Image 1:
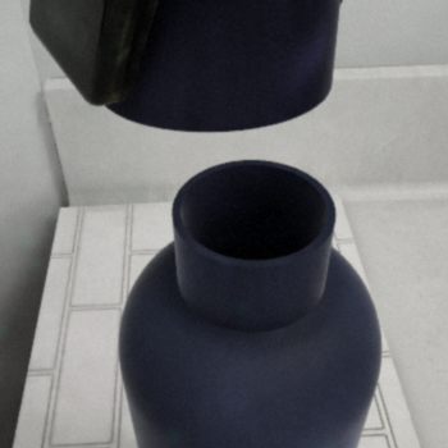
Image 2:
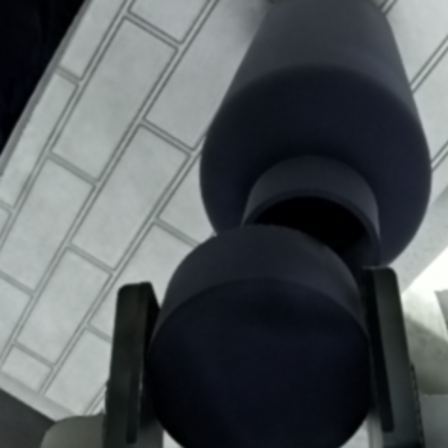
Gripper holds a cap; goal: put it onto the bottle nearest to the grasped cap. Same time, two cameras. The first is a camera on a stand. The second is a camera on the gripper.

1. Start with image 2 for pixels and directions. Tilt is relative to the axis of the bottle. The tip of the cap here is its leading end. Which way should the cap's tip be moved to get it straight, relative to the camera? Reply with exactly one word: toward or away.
toward
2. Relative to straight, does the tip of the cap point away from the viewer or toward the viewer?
away
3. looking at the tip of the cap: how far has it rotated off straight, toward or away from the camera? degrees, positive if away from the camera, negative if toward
+7.6°
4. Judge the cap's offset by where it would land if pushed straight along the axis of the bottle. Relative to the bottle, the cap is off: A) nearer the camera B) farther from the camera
A
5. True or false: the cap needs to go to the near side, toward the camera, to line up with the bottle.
False
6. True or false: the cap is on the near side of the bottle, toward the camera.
True
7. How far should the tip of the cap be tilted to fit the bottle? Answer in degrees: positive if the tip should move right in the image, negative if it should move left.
+4.5°
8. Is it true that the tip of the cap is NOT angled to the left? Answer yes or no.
no
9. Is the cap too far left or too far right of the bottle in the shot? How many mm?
Left, 8.5 mm
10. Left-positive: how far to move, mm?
-8.5 mm
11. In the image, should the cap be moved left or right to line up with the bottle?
Right
